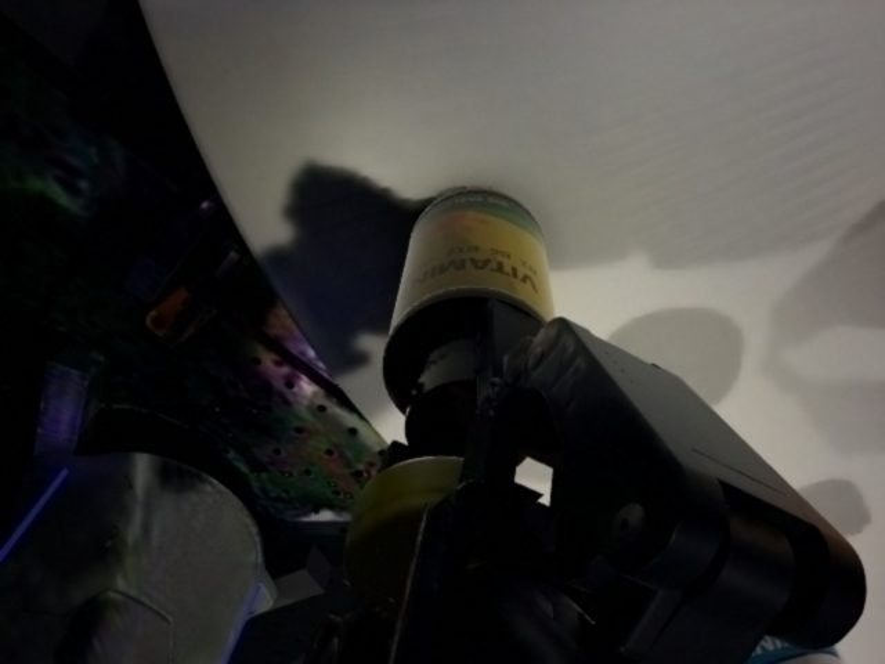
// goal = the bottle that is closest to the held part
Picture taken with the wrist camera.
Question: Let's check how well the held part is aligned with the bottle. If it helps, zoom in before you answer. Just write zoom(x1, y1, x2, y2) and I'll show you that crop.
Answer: zoom(270, 310, 620, 660)
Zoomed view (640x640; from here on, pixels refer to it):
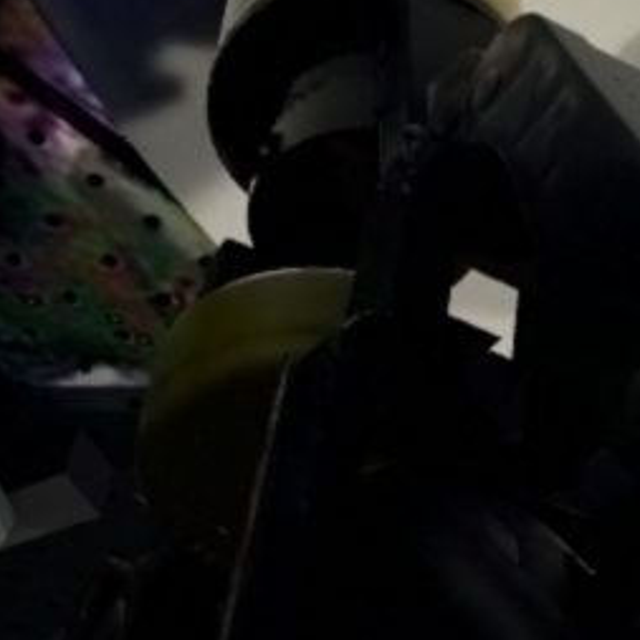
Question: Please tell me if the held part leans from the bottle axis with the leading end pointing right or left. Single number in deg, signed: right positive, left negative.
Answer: -1
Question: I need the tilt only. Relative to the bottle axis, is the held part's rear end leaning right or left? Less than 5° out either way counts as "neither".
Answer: neither
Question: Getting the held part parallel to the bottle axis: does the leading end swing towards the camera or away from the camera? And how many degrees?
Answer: 0°
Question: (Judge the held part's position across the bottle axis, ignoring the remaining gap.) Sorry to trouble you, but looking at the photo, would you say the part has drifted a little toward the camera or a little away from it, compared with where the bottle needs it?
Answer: away
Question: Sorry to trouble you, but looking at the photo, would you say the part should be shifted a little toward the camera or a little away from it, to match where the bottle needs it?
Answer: toward
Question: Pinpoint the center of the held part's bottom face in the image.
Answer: (318, 389)
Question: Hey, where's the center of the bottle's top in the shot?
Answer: (366, 224)
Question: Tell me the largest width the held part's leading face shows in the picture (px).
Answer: 331
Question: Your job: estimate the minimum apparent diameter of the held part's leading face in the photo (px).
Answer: 227
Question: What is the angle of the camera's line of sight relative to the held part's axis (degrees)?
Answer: 49
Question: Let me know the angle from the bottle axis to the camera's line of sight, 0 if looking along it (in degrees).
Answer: 41
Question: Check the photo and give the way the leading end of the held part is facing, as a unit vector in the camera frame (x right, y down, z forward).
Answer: [0.04, -0.54, 0.84]
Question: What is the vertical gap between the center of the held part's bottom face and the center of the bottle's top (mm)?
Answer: 24.8
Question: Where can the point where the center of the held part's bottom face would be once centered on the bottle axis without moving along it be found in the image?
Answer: (361, 364)
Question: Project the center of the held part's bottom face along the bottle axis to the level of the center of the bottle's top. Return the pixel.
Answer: (328, 249)
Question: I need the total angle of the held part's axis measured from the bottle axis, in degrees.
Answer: 1
